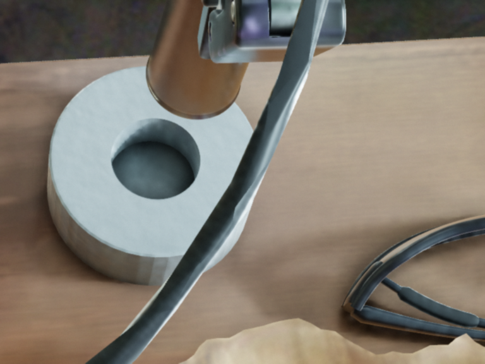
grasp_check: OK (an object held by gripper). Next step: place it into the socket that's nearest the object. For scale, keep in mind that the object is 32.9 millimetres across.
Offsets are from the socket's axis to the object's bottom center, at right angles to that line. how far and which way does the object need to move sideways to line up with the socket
7.0 mm left

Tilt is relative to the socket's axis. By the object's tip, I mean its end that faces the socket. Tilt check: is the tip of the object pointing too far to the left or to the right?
left

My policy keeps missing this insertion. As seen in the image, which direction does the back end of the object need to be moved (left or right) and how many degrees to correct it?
Left, 3.0 degrees

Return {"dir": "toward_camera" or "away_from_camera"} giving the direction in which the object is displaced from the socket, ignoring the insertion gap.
{"dir": "away_from_camera"}
